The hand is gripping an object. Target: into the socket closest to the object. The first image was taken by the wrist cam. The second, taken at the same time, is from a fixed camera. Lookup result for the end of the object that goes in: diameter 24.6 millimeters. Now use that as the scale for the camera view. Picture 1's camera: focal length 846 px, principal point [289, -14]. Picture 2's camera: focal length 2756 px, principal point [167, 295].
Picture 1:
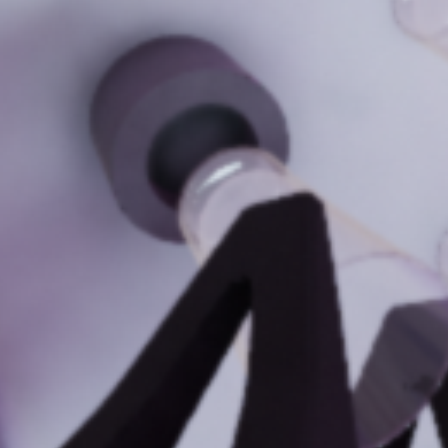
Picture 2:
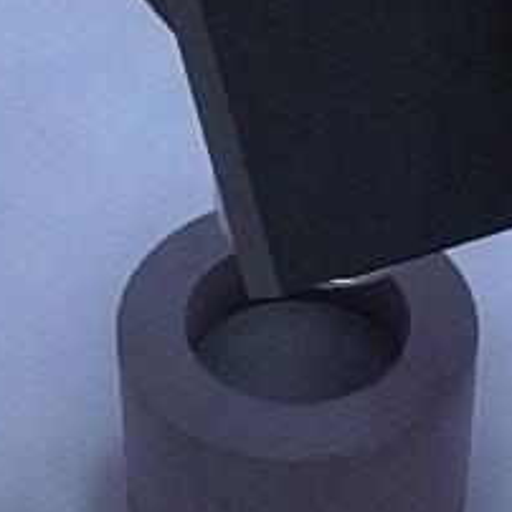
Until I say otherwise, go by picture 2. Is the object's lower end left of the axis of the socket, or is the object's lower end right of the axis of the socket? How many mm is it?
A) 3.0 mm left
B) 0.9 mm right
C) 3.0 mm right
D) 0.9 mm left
C
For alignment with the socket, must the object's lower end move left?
Yes
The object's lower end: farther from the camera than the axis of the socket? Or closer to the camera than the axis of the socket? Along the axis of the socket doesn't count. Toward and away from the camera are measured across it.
Farther
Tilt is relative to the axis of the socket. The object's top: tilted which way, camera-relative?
Away from the camera.
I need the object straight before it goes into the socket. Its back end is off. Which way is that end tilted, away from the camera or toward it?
Away from the camera.
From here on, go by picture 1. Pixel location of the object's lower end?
[232, 199]
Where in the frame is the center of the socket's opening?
[204, 159]
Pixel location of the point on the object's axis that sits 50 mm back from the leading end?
[347, 340]
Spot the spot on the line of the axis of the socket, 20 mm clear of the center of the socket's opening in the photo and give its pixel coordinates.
[232, 198]
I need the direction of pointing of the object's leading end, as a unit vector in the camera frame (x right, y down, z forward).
[-0.40, -0.20, 0.89]
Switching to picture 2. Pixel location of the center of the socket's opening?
[296, 319]
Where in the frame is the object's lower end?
[325, 218]
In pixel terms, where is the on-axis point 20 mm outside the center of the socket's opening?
[297, 191]
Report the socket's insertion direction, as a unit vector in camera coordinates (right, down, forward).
[0.03, 0.69, 0.72]
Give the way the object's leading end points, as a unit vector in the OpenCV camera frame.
[0.02, 0.72, 0.70]
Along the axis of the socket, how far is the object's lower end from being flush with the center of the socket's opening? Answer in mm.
15.4 mm
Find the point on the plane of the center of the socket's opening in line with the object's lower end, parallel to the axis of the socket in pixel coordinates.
[324, 315]
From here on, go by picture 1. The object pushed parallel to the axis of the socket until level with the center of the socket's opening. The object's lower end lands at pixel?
[211, 169]
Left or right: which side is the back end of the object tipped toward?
Right
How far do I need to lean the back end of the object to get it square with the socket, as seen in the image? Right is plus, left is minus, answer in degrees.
-2°
